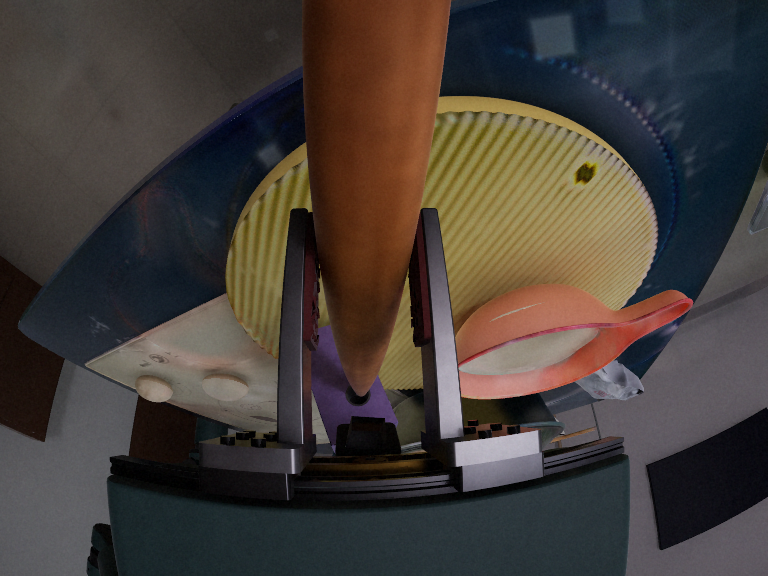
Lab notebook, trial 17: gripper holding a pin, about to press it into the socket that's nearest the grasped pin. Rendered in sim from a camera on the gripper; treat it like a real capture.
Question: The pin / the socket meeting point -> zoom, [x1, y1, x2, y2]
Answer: [310, 340, 410, 440]
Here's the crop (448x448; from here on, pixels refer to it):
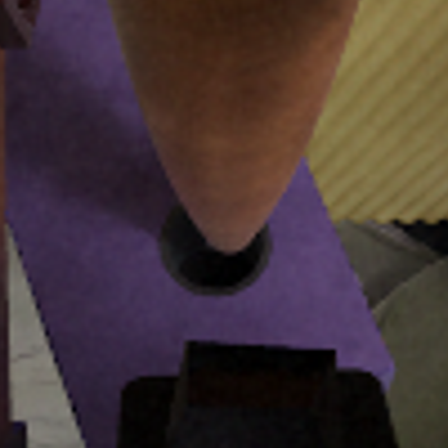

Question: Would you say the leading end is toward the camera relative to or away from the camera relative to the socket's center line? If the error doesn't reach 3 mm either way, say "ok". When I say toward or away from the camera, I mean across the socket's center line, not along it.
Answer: ok
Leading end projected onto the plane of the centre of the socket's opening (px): [228, 248]
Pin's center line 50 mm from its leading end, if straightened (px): [228, 120]
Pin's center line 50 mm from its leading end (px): [230, 145]

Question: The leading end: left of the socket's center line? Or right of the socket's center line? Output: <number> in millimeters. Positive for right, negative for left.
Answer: 2.3

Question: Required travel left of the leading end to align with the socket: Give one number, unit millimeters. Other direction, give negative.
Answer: 2.3
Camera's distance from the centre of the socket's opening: 28.0 cm
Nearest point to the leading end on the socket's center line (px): [214, 226]
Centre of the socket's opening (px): [215, 243]
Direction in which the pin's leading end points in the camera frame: [-0.07, 0.51, 0.85]

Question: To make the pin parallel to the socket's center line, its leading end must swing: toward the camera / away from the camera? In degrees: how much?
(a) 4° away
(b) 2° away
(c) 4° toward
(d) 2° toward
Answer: c

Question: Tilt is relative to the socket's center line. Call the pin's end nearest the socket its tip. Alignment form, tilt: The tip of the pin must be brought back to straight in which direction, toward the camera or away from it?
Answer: The tip must be brought back 4° toward the camera.
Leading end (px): [228, 231]
